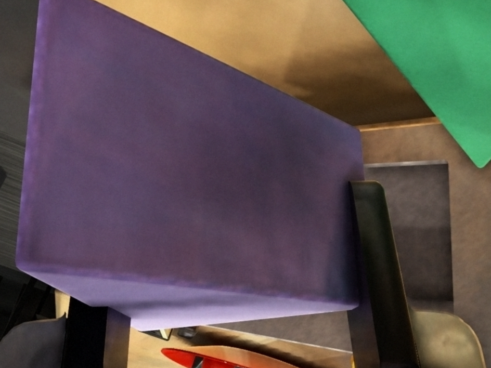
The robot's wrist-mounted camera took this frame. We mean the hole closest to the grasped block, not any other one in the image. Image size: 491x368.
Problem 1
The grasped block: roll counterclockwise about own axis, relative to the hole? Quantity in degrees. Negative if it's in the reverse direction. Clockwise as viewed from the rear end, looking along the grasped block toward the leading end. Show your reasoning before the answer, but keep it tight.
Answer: Across its leading end, its midline runs from (237, 167) to (240, 321)
Matched to the hole, that would run from (248, 165) to (229, 321)
So it's rolled about 11° counterclockwise
Answer: +11
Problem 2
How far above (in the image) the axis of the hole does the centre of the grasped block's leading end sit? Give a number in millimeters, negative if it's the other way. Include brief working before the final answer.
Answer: Leading end at (239, 241), hole at (323, 235)
Gap along the axis ≈ 32.3 mm
Pushed straight in, it lands at (317, 233)
Its miss has a component of 3.3 px up in the image
Scale that way ≈ 3.54 px/mm
Offset = 3.3 / 3.54 = 0.9 mm
Answer: +0.9
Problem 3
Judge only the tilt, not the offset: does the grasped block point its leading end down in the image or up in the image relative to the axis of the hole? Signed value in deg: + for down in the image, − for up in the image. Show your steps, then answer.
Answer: Leading end at (239, 241)
50 mm back along its center line: (52, 207)
If it were straight, that would be at (49, 263)
The difference has a component of 55.2 px up in the image
At about 5.45 px/mm, that's 55.2 / 5.45 = 10.1 mm
Its rear end leans asin(10.1 / 50) = 12° that way, so its leading end points down in the image
Answer: +12
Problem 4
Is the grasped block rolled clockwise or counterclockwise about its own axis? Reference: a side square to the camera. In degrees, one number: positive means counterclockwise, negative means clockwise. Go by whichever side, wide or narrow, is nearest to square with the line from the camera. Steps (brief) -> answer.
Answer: Across its leading end, its midline runs from (237, 167) to (240, 321)
Square to the camera, that would run from (253, 165) to (224, 320)
So it's rolled about 16° counterclockwise
Answer: +16
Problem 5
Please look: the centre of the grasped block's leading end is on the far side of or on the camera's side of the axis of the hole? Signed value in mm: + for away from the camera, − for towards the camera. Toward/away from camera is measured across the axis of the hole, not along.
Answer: +1.9
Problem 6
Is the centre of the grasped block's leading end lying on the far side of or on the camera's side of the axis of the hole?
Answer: far side
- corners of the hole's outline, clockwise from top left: (226, 171), (448, 159), (453, 322), (229, 293)
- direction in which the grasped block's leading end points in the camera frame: [0.66, 0.20, 0.73]
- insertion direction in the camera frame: [0.66, 0.00, 0.75]
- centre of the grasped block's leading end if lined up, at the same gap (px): (245, 245)
